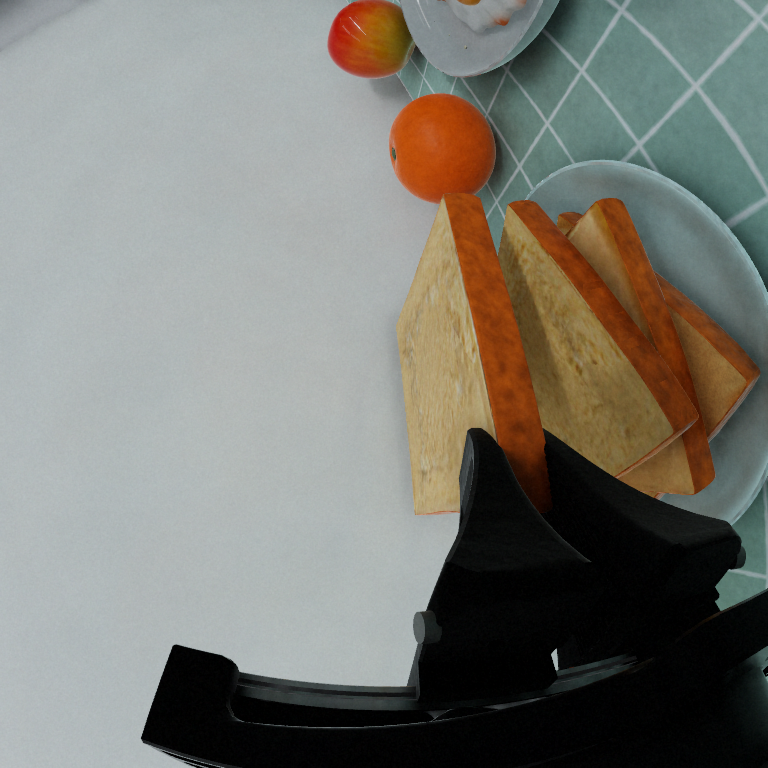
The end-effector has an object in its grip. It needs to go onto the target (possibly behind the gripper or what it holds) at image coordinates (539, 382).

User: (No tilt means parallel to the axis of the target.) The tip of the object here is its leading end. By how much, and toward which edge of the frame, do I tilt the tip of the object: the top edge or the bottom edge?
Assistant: 14° toward the top edge
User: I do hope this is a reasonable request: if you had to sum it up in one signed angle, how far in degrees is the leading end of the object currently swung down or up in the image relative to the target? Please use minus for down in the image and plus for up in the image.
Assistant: -14°
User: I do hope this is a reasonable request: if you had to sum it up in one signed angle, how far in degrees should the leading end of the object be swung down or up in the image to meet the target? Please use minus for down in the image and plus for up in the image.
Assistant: +14°
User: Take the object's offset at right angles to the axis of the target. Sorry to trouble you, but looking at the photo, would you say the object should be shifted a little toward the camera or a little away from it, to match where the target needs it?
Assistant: toward
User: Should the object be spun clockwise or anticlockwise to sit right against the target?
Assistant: anticlockwise
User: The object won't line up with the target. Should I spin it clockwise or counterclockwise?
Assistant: Spin it 15° counterclockwise.
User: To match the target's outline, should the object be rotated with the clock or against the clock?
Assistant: against
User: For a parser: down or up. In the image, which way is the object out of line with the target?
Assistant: up
